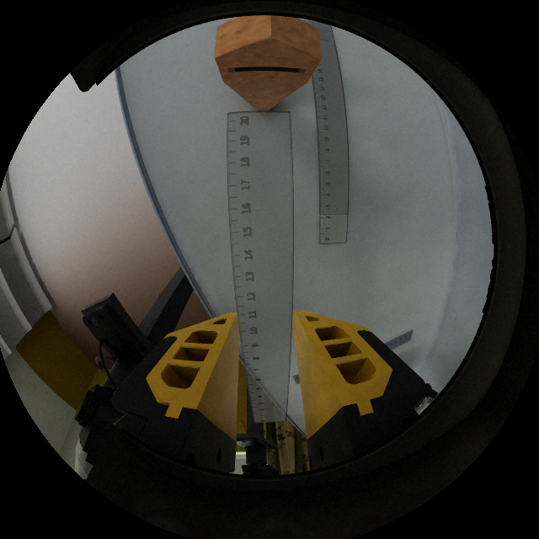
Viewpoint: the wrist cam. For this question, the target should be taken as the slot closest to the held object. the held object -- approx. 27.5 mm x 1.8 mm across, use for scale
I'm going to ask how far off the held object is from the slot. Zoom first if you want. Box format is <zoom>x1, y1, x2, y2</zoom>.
<zoom>70, 10, 380, 320</zoom>
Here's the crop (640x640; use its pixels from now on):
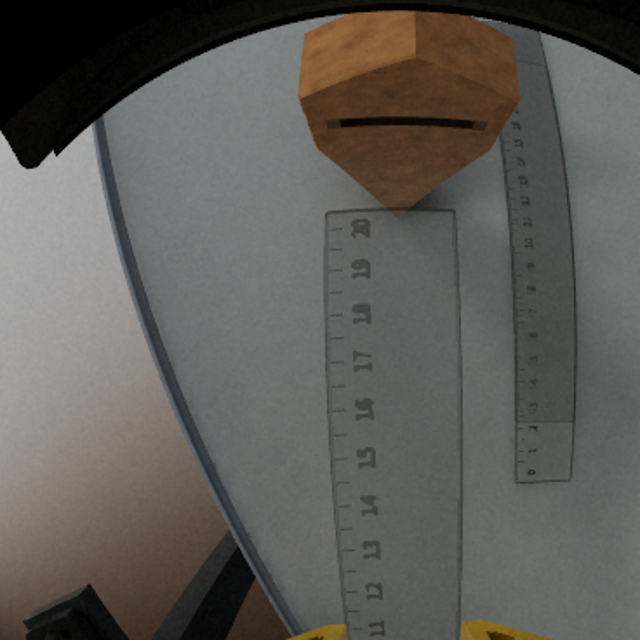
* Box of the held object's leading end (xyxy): [324, 208, 455, 214]
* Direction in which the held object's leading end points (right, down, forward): [-0.02, -0.95, -0.31]
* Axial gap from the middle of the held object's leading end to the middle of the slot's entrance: 24 mm
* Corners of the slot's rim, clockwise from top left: (339, 119), (475, 121), (472, 128), (340, 127)
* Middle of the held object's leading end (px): (390, 209)
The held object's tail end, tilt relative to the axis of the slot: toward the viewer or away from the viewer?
Toward
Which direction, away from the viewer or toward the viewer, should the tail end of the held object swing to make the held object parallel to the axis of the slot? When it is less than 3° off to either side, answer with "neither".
Away
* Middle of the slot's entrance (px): (407, 121)
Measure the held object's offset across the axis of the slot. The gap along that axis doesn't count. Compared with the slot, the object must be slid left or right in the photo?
Right
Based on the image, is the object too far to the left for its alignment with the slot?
Yes
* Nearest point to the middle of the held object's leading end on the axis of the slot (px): (408, 208)
